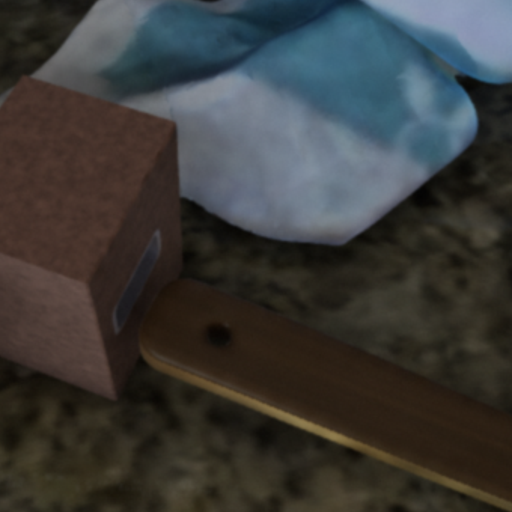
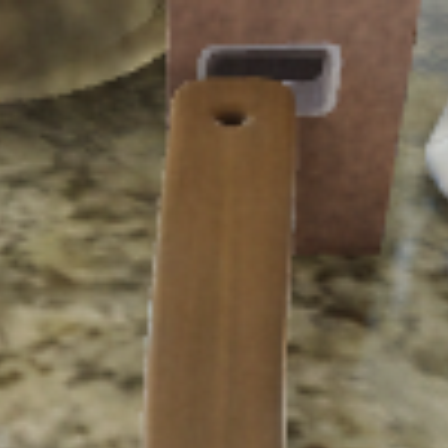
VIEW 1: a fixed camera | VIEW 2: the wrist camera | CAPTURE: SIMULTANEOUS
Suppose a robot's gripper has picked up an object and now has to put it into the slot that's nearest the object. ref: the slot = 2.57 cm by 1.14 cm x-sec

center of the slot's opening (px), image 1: (137, 281)
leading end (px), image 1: (148, 313)
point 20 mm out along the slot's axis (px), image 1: (209, 306)
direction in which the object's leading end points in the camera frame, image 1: [-0.92, -0.37, 0.13]
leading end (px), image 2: (233, 100)
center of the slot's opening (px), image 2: (267, 81)
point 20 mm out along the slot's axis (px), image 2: (269, 118)
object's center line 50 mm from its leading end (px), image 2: (228, 228)
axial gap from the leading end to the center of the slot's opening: 6.0 mm
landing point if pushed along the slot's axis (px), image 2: (233, 89)
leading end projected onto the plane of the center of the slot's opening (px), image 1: (126, 305)
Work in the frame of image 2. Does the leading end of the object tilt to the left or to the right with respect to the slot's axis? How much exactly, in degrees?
right, 1°
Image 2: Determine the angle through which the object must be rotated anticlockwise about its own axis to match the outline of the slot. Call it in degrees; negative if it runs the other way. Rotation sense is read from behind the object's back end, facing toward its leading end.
1
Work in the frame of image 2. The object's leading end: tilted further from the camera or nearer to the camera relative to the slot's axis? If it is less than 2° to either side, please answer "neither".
nearer
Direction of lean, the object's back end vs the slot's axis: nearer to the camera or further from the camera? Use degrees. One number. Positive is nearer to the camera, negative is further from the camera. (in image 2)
-4
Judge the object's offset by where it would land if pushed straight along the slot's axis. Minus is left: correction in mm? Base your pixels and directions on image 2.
7.1 mm
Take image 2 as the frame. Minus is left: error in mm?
-7.1 mm
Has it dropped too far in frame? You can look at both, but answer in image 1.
Yes
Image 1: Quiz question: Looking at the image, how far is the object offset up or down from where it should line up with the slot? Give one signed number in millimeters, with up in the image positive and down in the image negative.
-6.9 mm
